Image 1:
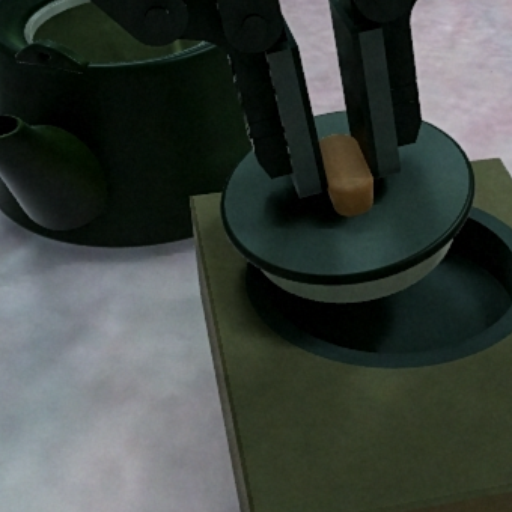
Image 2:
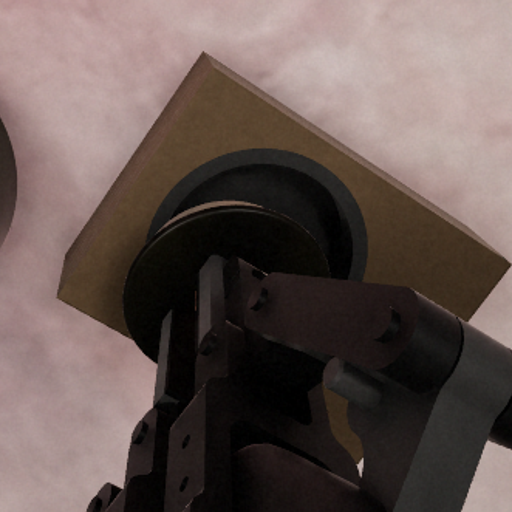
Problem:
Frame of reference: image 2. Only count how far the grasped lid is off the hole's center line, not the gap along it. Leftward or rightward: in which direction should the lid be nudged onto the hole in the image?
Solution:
Rightward
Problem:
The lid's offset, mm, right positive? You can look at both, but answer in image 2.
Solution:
-11.6 mm
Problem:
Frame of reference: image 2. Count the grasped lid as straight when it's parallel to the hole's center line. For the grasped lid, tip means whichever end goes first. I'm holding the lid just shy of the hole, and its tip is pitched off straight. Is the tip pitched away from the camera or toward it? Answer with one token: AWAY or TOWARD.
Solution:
TOWARD
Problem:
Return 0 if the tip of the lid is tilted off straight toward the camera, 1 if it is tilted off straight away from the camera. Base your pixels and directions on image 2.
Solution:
0
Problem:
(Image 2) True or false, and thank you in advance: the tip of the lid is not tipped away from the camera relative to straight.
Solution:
True
